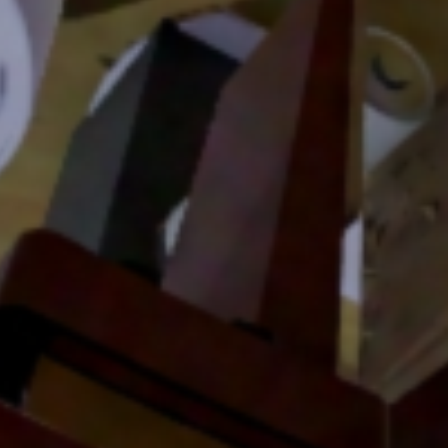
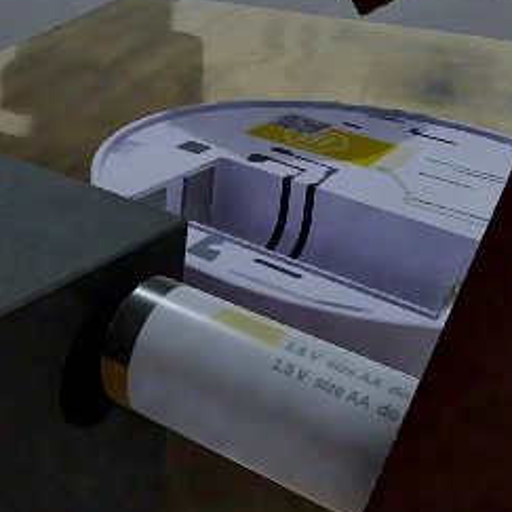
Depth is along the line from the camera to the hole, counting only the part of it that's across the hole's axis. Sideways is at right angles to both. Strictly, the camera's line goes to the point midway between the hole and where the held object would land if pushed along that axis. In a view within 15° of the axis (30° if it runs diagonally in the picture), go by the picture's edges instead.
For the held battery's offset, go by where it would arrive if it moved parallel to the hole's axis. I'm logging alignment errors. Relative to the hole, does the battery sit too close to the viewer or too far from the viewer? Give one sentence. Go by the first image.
It sits too close to the viewer.

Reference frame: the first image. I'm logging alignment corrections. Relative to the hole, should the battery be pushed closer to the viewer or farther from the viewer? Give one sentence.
It should be pushed farther from the viewer.

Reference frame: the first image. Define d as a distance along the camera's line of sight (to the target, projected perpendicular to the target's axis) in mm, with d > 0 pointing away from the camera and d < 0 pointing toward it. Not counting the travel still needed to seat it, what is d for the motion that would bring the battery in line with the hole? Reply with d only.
4.0
